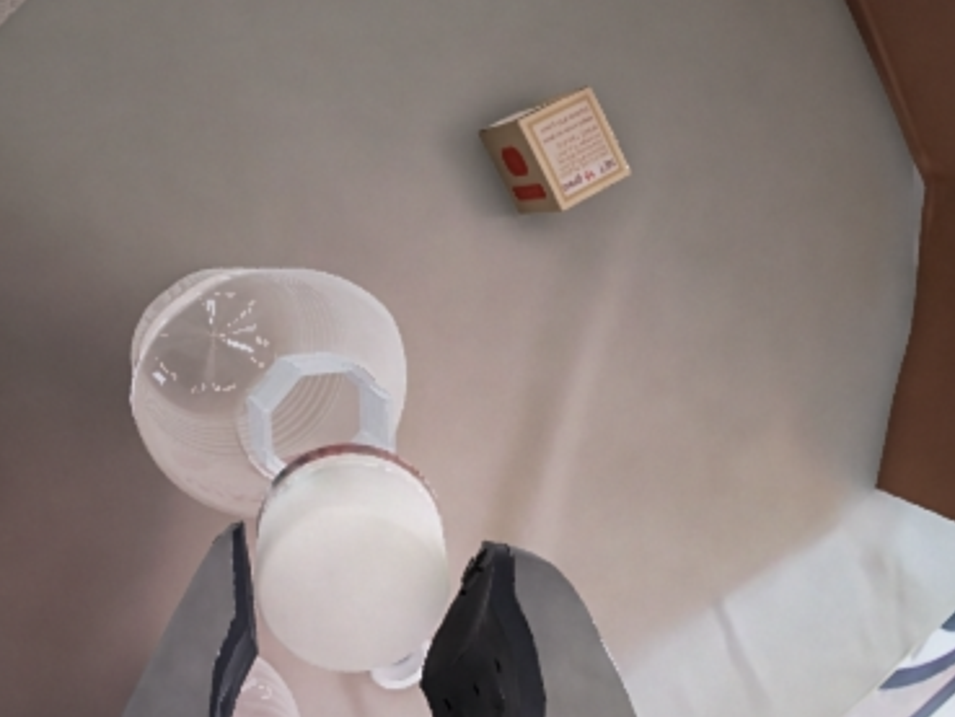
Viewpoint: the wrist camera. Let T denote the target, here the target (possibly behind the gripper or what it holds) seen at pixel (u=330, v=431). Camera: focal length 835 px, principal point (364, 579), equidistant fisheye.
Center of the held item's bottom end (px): (349, 530)
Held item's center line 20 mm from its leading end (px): (350, 589)
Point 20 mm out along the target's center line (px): (361, 455)
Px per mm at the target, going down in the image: 5.4
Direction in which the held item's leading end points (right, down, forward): [-0.03, -0.51, 0.86]
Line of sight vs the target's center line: 18.3°
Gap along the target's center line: 10.3 mm
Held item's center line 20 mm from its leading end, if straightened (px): (384, 570)
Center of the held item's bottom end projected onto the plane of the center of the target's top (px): (334, 513)
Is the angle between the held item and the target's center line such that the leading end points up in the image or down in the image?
Up
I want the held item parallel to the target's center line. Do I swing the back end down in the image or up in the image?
Up
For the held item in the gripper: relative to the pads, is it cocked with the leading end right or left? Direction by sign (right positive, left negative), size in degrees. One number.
-0.2
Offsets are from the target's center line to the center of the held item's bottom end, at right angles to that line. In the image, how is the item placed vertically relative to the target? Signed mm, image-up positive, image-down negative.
-15.6 mm
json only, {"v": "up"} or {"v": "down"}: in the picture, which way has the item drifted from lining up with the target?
{"v": "down"}
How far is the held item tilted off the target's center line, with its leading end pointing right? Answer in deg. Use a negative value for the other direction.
+14.9
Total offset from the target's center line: 15.6 mm
